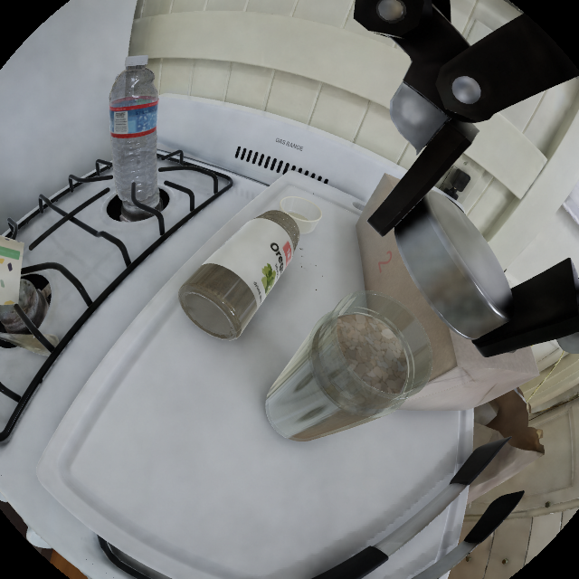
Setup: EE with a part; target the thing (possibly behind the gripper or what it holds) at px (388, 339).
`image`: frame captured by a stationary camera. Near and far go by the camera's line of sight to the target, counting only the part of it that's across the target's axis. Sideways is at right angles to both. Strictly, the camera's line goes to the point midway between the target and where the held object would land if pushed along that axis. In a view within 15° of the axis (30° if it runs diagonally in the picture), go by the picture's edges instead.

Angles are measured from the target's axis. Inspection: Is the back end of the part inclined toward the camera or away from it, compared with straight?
The back end is inclined 3° away from the camera.
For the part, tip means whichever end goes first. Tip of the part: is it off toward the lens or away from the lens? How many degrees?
Toward the lens, 3°
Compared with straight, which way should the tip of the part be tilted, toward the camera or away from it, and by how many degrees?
Away from the camera, 3°
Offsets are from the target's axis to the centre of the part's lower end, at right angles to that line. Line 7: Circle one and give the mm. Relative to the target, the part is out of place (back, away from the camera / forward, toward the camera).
Back, away from the camera, 16.1 mm
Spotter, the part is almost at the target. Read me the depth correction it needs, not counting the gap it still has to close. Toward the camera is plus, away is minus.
+16.1 mm
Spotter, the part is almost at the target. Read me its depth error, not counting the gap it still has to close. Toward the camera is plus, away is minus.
-16.1 mm
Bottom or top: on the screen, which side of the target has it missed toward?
top
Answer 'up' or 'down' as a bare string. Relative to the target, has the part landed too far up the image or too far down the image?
up
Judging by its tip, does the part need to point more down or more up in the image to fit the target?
down
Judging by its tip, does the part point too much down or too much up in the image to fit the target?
up
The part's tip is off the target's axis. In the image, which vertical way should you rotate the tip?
Down
